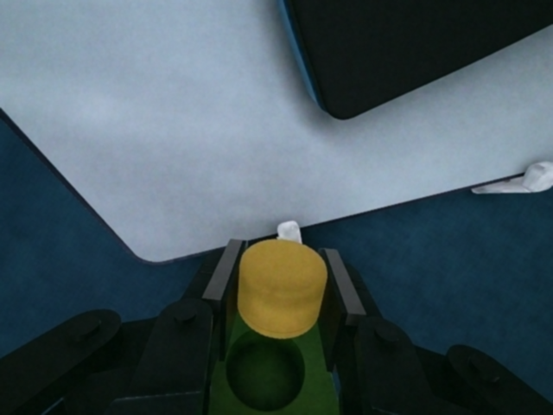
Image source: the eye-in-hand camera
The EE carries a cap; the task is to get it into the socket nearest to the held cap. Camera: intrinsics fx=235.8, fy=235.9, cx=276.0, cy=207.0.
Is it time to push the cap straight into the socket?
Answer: Not yet. Shift the cap 3.4 mm closer to the camera. Then guide it straight in.
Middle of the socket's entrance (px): [266, 363]
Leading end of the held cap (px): [278, 301]
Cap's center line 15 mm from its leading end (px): [283, 270]
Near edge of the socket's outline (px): [257, 410]
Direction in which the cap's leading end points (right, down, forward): [-0.10, 0.90, 0.43]
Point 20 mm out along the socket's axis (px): [271, 332]
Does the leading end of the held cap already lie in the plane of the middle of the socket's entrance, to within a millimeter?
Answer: No
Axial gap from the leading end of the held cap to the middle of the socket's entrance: 33.1 mm
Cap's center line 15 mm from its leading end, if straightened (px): [284, 270]
